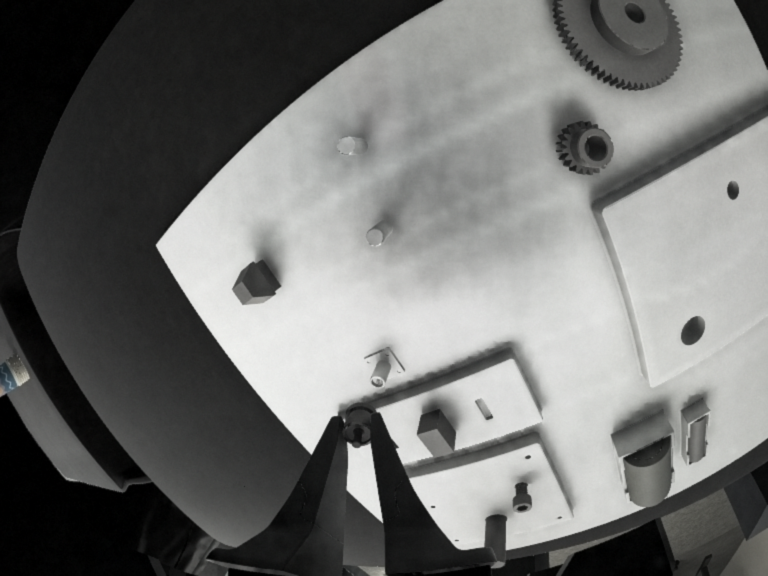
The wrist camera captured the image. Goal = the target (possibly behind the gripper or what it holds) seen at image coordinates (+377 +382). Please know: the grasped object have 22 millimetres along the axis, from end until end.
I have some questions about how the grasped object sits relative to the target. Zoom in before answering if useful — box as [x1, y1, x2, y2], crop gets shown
[320, 370, 430, 480]
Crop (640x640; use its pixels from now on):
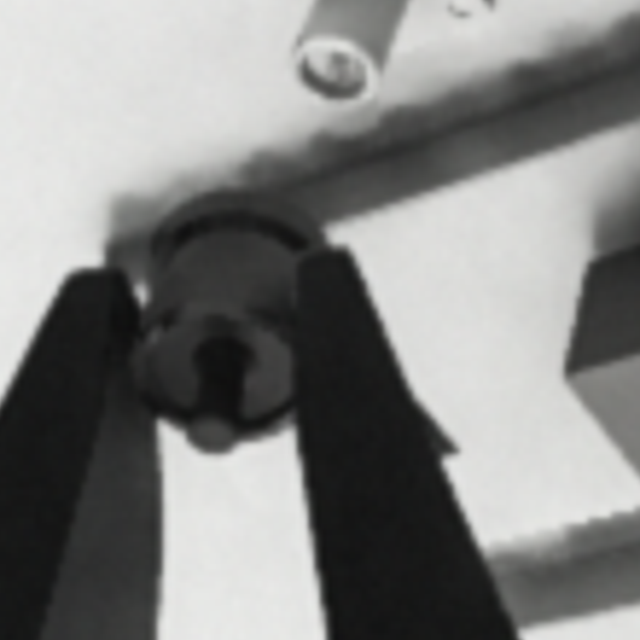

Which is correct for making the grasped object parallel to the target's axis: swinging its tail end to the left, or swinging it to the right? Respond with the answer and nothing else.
Left

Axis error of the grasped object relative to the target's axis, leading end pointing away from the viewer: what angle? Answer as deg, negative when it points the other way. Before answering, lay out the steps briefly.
Leading end at (243, 262)
20 mm back along its center line: (215, 419)
If it were straight, that would be at (165, 445)
The difference has a component of 36.3 px toward the viewer
At about 8.49 px/mm, that's 36.3 / 8.49 = 4.3 mm
Its tail end leans asin(4.3 / 20) = 12° that way, so its leading end points away from the viewer
So: 12
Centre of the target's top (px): (332, 73)
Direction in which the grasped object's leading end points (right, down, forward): [0.04, -0.22, 0.97]

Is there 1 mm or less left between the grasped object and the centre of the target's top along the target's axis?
No
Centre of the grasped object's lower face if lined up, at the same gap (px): (253, 266)
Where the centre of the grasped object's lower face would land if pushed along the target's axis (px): (324, 70)
